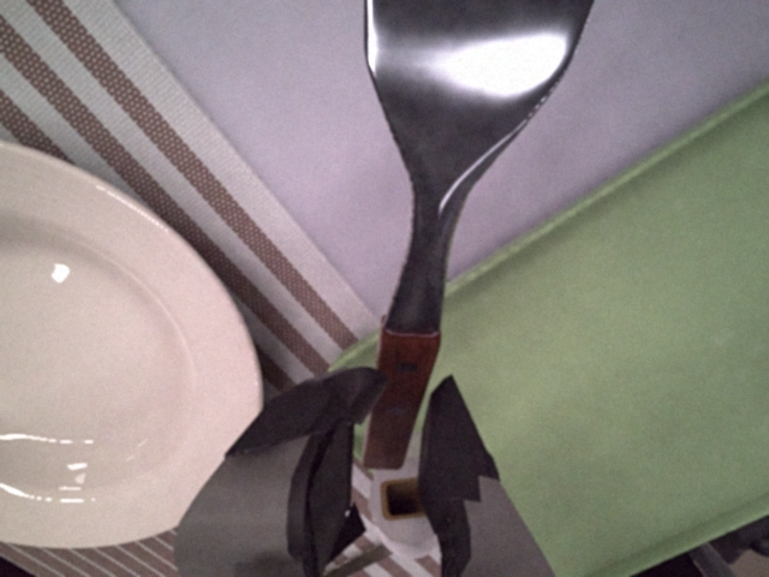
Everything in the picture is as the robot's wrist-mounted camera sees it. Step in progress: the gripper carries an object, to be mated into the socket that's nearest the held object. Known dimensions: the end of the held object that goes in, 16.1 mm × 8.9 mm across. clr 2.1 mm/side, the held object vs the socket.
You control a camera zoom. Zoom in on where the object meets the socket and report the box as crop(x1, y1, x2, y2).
crop(280, 360, 470, 550)
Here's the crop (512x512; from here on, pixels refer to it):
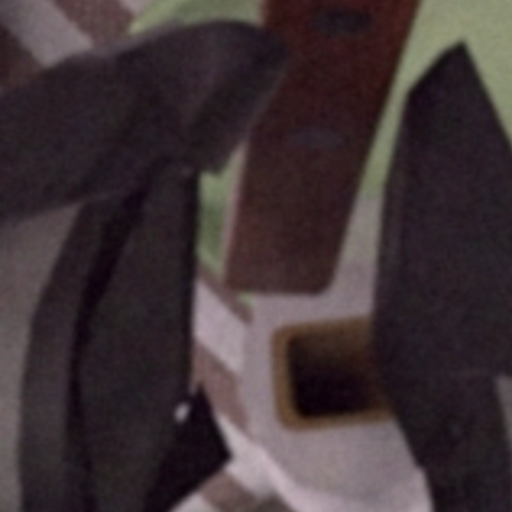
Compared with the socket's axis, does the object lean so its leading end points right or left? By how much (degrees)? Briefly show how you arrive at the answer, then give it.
Leading end at [276, 268]
50 mm back along its center line: [304, 138]
If it were straight, that would be at [246, 119]
The difference has a component of 55.1 px right
At about 8.91 px/mm, that's 55.1 / 8.91 = 6.2 mm
Its rear end leans asin(6.2 / 50) = 7° that way, so its leading end points left
Answer: 7° left
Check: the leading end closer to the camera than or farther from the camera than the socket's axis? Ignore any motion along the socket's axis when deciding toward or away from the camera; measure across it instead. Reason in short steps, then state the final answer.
Leading end at [276, 268], socket at [349, 370]
Gap along the axis ≈ 28.4 mm
Pushed straight in, it lands at [288, 326]
Its miss has a component of 52.5 px farther from the camera
Scale that way ≈ 6.51 px/mm
Offset = 52.5 / 6.51 = 8.1 mm
Answer: farther
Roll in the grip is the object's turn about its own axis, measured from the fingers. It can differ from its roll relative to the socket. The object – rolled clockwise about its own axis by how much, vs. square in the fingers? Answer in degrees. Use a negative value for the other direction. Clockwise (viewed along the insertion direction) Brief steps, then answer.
Across its leading end, its midline runs from [230, 266] to [322, 270]
Square in the fingers, that would run from [230, 265] to [322, 271]
So it's rolled about 2° counterclockwise
Answer: -2
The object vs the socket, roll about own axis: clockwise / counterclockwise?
clockwise
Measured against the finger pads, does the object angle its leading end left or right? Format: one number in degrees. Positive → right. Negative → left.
-1
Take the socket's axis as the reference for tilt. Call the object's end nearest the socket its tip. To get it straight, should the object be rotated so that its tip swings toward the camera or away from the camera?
Toward the camera
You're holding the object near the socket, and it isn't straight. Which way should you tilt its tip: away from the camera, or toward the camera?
toward
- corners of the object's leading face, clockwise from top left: [231, 237], [322, 241], [322, 300], [228, 296]
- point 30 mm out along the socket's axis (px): [345, 312]
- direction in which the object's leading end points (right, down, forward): [-0.07, 0.61, 0.79]
